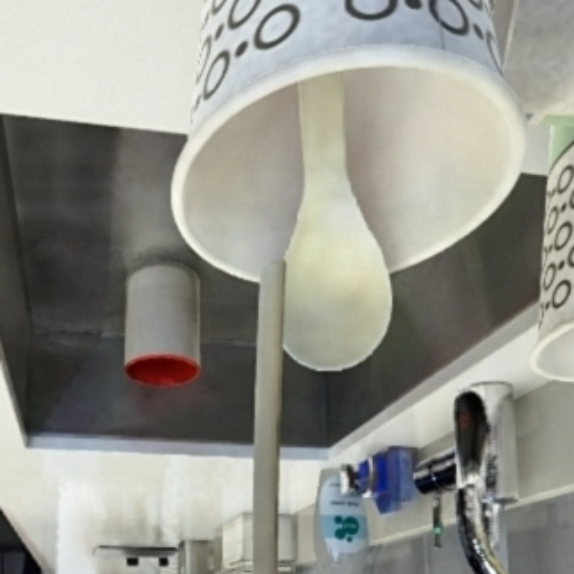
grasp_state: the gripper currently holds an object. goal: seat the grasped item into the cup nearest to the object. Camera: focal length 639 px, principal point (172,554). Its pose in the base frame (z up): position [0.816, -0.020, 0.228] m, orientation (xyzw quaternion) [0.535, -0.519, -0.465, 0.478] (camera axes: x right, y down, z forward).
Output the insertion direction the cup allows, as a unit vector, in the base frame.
[0.00, 0.00, -1.00]
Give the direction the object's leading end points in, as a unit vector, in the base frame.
[0.01, -0.02, -1.00]
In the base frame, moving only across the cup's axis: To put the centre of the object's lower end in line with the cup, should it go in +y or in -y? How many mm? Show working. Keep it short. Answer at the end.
Move right ≈ 17.5 mm, along [0.24, -0.97, 0.00]
Move away from the camera ≈ -5.9 mm, along [-0.97, -0.24, 0.00]
y: 17.5 × -0.97 + -5.9 × -0.24 = -15.6 mm
Answer: -y, 15.6 mm
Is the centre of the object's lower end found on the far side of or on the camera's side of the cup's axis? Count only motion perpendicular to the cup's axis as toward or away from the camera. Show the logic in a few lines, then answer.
Leading end at (273,263), cup at (337,200)
Gap along the axis ≈ 12.3 mm
Pushed straight in, it lands at (272,222)
Its miss has a component of 13.5 px away from the camera
Scale that way ≈ 2.29 px/mm
Offset = 13.5 / 2.29 = 5.9 mm
Answer: far side
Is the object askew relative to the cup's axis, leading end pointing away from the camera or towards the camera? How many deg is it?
0°
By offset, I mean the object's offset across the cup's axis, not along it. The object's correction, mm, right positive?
17.5 mm
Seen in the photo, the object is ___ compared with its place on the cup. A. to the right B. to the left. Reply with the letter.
B
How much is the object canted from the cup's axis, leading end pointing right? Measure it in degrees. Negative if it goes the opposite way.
1
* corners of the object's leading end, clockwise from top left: (260,263), (283,258), (286,264), (263,269)
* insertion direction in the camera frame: [0.00, -0.99, 0.11]
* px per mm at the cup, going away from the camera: 2.4
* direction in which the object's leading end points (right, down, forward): [0.02, -1.00, 0.10]
